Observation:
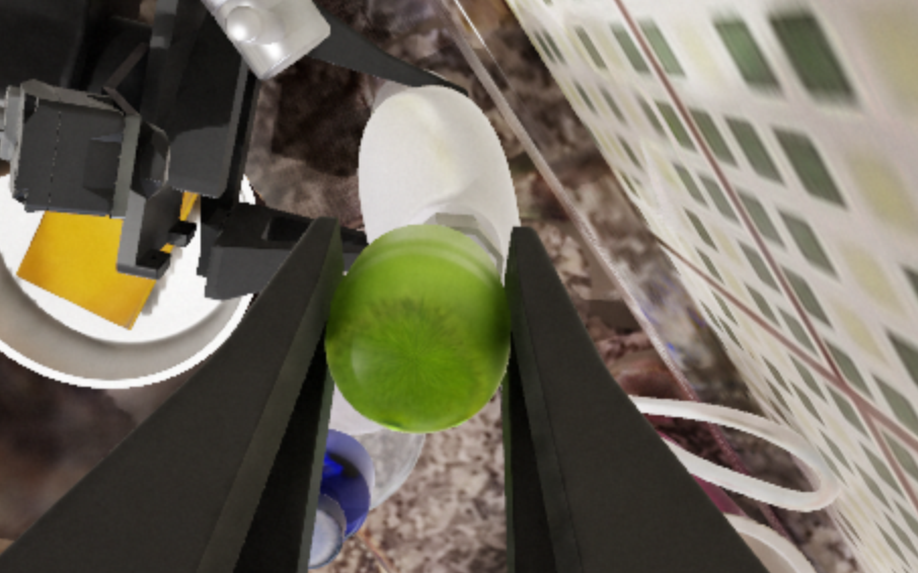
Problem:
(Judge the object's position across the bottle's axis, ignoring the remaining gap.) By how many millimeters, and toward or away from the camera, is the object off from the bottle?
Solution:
5 mm toward the camera.

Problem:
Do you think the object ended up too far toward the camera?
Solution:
Yes

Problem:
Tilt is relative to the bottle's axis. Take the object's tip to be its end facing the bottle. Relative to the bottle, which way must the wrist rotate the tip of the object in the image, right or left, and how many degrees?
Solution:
Left, 3 degrees

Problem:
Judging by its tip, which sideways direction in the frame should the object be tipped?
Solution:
Left

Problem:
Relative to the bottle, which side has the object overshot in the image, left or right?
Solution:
Left

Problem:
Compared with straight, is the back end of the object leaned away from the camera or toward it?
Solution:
Toward the camera
